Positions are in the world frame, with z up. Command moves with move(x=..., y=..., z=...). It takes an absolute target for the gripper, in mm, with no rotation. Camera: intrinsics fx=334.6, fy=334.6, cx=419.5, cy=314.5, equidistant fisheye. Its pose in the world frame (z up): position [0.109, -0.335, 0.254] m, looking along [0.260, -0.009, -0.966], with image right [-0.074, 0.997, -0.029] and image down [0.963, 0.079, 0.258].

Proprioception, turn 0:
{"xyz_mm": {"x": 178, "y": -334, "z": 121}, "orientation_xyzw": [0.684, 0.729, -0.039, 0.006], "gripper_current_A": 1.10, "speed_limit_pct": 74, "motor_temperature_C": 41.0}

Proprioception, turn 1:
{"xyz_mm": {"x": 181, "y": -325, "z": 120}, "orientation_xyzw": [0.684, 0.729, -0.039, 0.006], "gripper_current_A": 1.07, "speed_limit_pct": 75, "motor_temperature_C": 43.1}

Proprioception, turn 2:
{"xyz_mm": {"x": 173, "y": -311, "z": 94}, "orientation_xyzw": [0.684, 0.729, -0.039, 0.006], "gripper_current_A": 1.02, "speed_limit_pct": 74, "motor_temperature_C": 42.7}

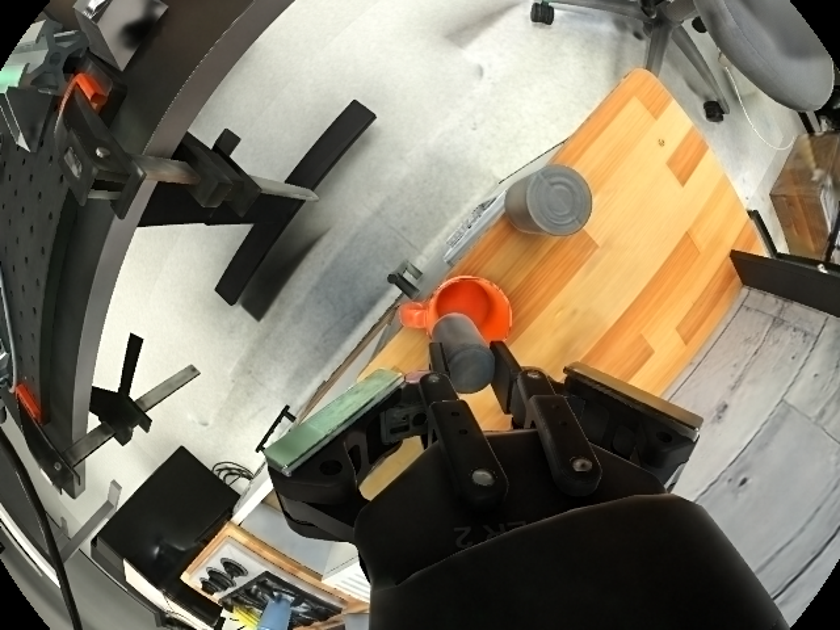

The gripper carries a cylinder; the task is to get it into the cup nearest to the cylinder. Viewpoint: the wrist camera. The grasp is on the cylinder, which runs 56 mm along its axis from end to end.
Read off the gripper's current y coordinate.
-311 mm
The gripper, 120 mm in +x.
move(x=293, y=-311, z=94)
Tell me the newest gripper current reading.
1.02 A
